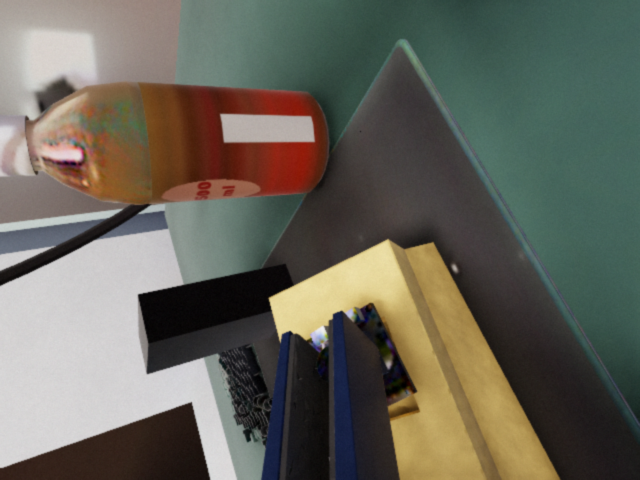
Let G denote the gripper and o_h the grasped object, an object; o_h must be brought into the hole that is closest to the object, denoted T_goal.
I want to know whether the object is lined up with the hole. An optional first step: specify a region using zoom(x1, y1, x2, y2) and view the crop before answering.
zoom(260, 220, 490, 450)
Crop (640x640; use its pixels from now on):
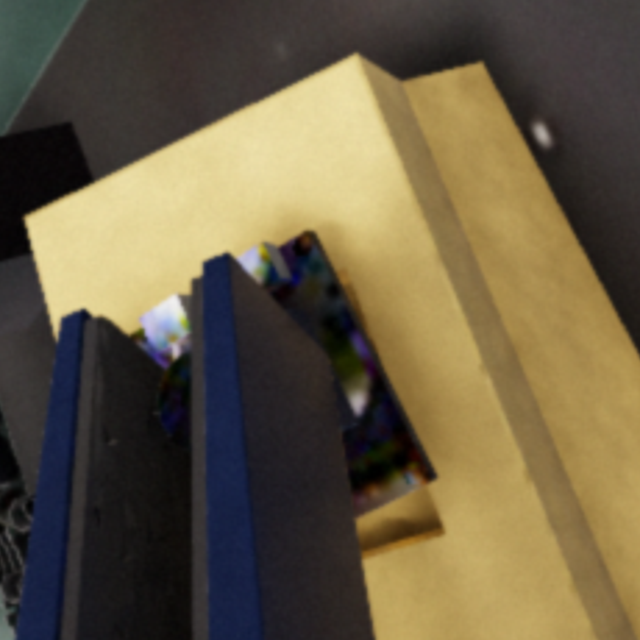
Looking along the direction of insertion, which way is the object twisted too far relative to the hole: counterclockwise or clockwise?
counterclockwise
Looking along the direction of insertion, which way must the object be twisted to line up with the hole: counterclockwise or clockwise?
clockwise
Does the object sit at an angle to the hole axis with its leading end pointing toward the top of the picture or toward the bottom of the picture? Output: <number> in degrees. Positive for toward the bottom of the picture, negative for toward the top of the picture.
1
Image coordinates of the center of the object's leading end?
(265, 406)
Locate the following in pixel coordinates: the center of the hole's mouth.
(277, 435)
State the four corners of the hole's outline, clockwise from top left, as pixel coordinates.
(136, 351), (345, 265), (445, 534), (210, 606)
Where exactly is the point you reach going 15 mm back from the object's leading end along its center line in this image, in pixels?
(220, 411)
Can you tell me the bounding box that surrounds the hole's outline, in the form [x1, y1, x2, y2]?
[136, 265, 445, 606]
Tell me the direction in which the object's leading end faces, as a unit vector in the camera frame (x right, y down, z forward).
[0.48, 0.23, 0.85]
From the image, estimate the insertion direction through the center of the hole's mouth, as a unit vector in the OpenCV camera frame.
[0.48, 0.21, 0.85]
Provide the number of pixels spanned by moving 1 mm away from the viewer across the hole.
6.1
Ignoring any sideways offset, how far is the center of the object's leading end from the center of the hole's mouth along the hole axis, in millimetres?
4.1 mm
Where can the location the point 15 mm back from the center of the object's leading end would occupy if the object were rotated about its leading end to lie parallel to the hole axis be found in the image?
(220, 413)
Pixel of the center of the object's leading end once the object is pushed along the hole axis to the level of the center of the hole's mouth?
(276, 405)
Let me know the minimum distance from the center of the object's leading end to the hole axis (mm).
4.2 mm
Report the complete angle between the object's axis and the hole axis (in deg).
1°
